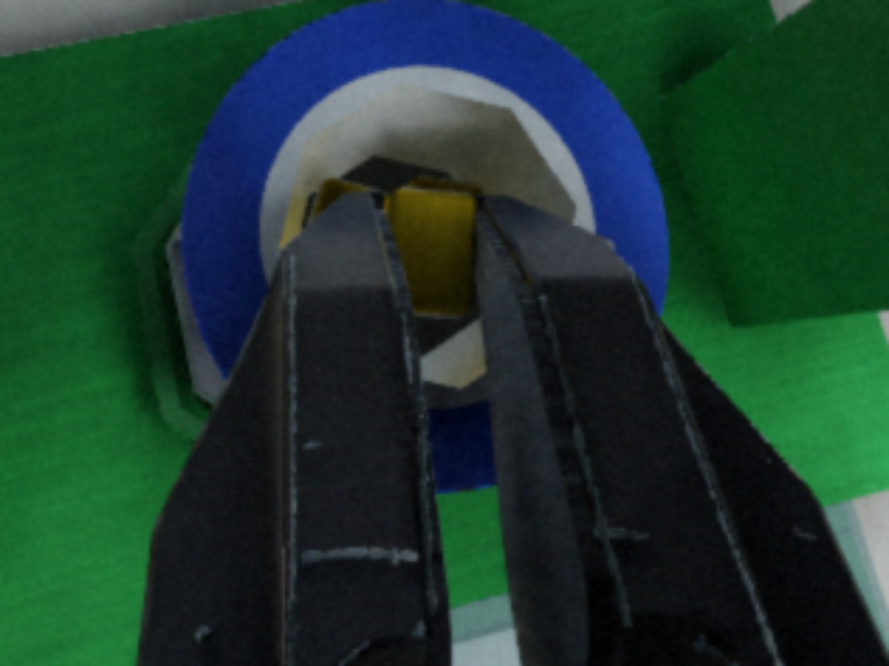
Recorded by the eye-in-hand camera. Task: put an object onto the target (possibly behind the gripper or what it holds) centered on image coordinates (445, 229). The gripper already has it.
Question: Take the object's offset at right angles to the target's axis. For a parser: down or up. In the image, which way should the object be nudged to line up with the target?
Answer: up
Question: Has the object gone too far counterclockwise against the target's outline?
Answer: Yes
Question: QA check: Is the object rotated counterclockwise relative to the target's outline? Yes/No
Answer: Yes
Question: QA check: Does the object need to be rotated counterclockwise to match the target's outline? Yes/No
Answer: No
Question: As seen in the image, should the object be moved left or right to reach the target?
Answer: Right
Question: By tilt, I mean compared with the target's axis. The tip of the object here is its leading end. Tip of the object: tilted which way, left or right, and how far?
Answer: 6° to the right
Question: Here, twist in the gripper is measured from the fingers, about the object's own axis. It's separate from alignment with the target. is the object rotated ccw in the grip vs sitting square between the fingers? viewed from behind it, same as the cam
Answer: no
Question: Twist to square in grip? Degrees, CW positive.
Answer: -6°
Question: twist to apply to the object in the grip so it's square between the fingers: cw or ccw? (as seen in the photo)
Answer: ccw
